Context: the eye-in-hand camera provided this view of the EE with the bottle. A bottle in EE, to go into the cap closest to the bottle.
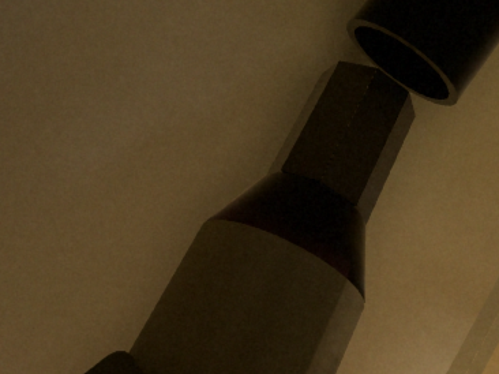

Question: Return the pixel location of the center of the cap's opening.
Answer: (400, 63)
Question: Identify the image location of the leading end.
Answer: (368, 94)
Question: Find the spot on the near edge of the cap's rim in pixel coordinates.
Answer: (412, 49)
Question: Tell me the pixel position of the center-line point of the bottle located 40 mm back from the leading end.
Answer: (254, 321)
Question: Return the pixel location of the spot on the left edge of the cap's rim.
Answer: (354, 29)
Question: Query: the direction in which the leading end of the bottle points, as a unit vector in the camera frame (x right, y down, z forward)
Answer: [0.41, -0.78, 0.47]
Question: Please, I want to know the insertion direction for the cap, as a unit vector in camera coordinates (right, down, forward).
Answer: [0.59, -0.78, 0.18]
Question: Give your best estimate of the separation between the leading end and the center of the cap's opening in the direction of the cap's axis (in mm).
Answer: 6.0 mm
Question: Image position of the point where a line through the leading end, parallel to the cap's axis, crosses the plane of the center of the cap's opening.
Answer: (389, 66)
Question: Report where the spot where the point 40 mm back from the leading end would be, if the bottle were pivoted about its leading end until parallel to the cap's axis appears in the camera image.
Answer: (213, 301)
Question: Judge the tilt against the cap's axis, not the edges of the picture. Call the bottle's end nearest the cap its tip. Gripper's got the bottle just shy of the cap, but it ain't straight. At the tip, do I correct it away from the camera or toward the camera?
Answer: Toward
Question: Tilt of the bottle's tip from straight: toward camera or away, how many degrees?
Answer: Away, 18°
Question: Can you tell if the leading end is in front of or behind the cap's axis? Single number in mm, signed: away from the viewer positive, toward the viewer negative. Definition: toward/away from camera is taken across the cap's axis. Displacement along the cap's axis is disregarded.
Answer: 4.8
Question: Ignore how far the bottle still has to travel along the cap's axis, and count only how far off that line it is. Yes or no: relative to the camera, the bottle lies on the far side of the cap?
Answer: Yes
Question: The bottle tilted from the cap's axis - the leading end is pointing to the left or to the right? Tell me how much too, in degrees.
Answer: left, 9°
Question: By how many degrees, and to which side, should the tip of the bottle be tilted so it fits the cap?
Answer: 9° to the right
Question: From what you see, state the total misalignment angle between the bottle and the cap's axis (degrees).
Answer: 20°
